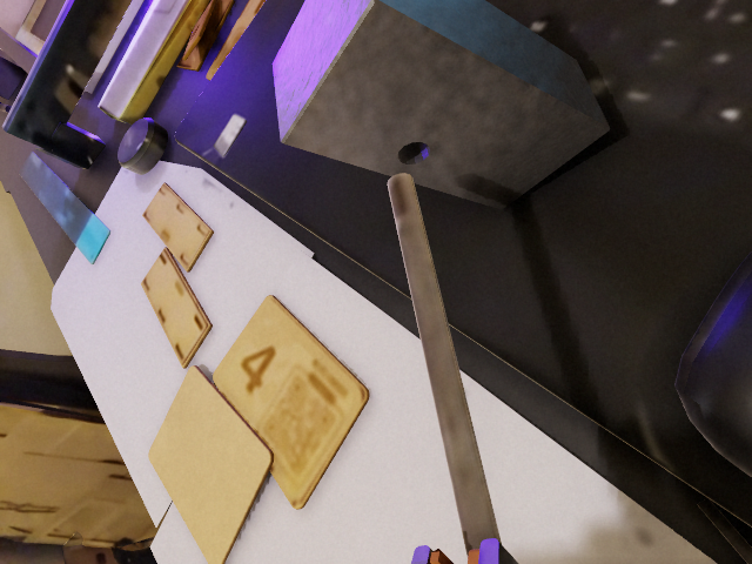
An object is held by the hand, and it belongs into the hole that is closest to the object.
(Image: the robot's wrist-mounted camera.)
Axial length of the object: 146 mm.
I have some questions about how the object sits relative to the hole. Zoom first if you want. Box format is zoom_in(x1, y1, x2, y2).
zoom_in(310, 90, 520, 300)
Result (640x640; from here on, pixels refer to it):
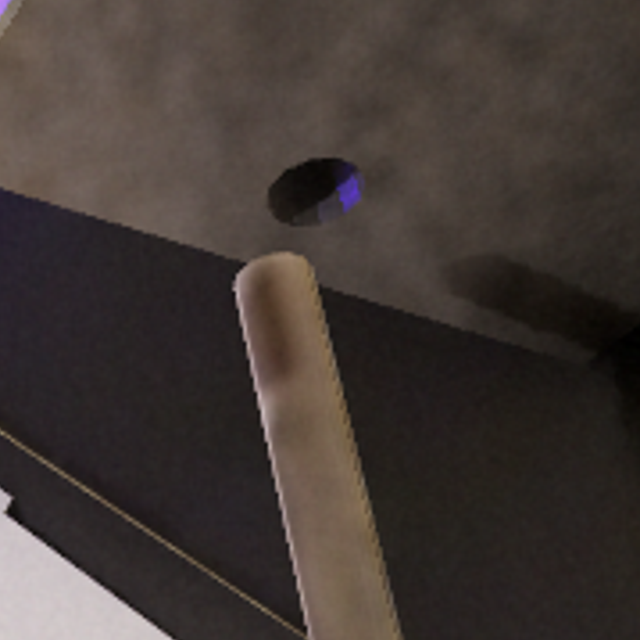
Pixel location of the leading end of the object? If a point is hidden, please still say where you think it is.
[273, 277]
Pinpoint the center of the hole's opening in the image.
[315, 193]
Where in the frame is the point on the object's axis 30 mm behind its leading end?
[334, 546]
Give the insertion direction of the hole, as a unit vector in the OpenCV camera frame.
[-0.17, -0.89, 0.42]
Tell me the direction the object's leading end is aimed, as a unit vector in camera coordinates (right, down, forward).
[-0.17, -0.90, 0.41]
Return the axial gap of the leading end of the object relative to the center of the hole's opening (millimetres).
12.8 mm
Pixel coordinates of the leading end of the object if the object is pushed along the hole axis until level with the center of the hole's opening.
[250, 177]
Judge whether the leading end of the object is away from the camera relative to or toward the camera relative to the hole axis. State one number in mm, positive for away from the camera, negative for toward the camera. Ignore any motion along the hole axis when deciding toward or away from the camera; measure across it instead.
-5.1
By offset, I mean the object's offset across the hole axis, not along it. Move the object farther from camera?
Yes
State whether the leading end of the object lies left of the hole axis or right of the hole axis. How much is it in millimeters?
Left, 6.2 mm
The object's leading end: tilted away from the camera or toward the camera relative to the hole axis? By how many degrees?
Toward, 1°
